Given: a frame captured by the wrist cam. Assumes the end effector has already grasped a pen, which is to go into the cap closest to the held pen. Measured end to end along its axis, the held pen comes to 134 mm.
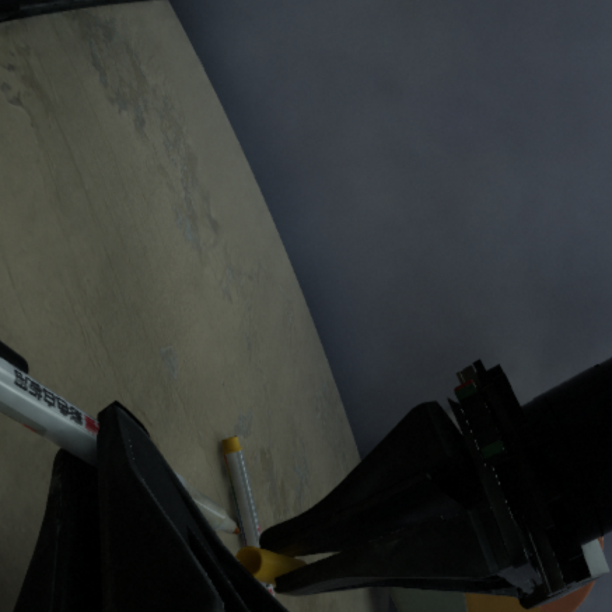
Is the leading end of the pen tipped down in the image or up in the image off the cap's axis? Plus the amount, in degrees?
down, 9°
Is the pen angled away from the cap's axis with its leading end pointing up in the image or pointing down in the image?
down
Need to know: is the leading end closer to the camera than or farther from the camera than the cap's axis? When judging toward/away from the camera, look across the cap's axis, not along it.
closer
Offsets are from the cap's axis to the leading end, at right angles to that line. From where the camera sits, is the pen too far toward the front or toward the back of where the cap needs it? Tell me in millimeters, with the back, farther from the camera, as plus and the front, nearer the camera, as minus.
-0.9 mm
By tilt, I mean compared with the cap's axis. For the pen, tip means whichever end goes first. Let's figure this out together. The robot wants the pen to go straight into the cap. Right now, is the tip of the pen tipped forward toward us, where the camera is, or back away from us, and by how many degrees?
Forward toward us, 8 degrees.
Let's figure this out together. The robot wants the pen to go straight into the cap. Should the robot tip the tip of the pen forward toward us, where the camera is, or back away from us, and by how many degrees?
Back away from us, 8 degrees.
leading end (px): (238, 532)
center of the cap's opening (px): (248, 561)
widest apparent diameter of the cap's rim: 28 px
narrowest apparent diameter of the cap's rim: 24 px
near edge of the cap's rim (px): (260, 565)
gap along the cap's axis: 13.3 mm
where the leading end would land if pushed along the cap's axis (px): (257, 538)
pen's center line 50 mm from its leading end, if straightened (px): (143, 500)
